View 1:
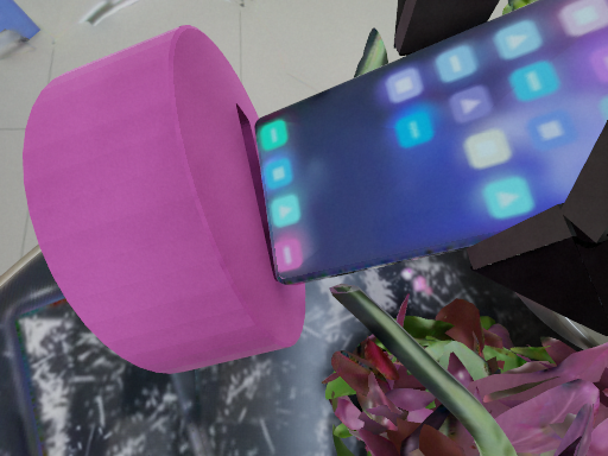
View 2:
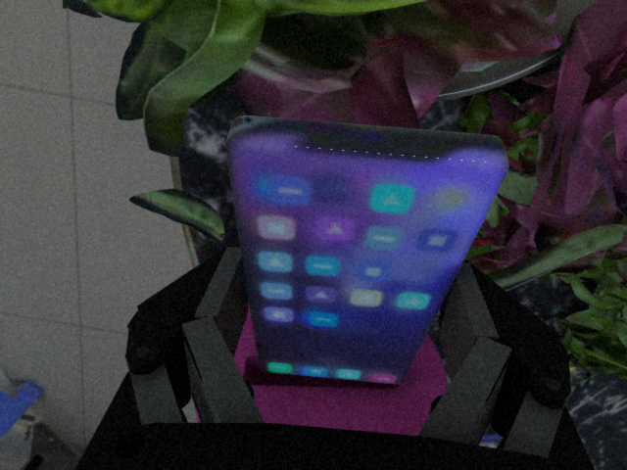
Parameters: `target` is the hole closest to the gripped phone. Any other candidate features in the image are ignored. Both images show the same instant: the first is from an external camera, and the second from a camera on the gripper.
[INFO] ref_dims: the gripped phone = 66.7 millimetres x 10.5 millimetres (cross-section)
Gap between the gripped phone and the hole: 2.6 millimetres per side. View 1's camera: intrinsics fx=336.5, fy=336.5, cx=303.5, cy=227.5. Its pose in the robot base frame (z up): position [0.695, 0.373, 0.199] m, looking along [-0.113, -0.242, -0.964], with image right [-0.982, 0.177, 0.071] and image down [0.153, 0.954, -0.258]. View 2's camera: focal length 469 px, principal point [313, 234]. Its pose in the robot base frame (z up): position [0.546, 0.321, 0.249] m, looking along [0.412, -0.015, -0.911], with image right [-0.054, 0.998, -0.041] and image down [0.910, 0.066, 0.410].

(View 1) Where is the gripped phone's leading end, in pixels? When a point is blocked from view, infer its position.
[269, 200]

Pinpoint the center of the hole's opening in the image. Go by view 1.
[260, 191]

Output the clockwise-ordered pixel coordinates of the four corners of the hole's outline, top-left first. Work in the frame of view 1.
[235, 100], [249, 120], [286, 282], [274, 281]

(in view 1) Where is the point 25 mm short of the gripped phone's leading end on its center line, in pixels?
[329, 181]

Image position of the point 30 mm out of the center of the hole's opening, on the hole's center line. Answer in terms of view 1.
[334, 167]

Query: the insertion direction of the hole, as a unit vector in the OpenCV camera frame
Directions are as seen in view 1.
[-0.95, 0.27, 0.15]

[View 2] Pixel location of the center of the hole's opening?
[320, 371]

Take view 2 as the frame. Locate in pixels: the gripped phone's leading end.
[330, 368]

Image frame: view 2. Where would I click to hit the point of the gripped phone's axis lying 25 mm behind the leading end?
[334, 345]

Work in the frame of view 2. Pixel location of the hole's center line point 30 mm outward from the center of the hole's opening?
[320, 331]

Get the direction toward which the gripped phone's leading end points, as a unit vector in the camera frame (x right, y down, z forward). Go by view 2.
[-0.03, 0.62, 0.79]

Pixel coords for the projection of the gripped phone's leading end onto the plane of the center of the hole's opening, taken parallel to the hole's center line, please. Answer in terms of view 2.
[330, 371]

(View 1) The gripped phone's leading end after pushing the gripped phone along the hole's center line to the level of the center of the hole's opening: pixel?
[263, 202]

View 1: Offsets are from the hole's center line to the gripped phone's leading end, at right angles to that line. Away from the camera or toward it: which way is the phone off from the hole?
toward

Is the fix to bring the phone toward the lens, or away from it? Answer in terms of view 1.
Away from the lens, 2 mm.

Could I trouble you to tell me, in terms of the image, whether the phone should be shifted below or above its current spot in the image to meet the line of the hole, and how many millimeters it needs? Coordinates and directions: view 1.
Above, 4 mm

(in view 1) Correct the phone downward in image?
No

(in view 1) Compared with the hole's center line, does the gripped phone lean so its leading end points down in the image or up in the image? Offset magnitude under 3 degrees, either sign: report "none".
none

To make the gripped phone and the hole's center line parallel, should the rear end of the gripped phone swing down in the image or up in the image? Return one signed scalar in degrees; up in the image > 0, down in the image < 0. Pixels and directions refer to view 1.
-0.9

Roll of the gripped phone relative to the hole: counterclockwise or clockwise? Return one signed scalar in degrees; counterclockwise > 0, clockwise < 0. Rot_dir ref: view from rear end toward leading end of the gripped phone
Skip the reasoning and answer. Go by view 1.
-2.3

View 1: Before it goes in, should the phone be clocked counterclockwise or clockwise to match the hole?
counterclockwise

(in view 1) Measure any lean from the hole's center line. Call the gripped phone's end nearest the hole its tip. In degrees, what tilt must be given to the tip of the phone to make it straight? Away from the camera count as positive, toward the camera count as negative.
-11.7°

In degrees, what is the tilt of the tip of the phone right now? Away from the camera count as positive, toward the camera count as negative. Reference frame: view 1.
+11.7°
